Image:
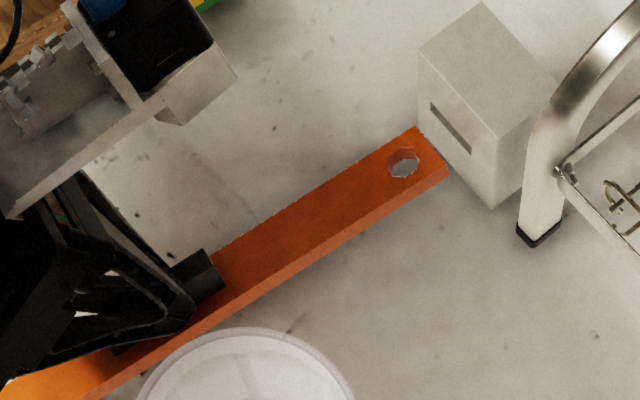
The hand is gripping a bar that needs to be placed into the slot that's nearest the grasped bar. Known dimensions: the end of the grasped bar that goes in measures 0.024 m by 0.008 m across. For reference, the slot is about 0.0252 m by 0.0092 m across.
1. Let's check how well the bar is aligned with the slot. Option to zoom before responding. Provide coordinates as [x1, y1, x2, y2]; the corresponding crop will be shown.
[220, 40, 520, 340]
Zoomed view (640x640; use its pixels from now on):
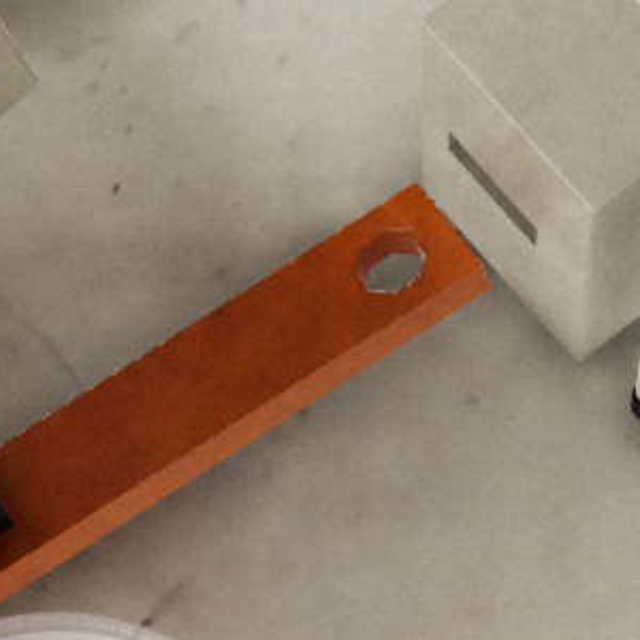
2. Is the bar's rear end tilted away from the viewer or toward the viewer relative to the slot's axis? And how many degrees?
away, 4.6°
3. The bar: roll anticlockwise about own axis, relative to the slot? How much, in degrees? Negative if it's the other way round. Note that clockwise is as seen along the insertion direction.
18.5
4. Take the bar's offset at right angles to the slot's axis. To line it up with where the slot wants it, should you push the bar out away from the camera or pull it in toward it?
Push out
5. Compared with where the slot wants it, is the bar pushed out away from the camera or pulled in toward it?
Pulled in
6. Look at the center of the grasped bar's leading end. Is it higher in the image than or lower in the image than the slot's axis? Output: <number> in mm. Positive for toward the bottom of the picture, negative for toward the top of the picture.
2.3
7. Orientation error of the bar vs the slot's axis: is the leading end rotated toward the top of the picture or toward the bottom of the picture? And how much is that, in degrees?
down, 5.0°
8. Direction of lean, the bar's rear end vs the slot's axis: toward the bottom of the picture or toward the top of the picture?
up
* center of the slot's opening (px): (492, 189)
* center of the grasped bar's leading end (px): (453, 234)
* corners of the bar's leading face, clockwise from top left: (415, 180), (482, 264), (491, 289), (425, 205)
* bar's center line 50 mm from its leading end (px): (223, 381)
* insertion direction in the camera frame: [0.78, -0.60, 0.16]
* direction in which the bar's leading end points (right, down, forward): [0.84, -0.53, 0.08]
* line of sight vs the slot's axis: 75.9°
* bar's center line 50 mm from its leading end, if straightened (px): (239, 399)
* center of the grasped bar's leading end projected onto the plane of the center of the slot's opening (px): (502, 197)
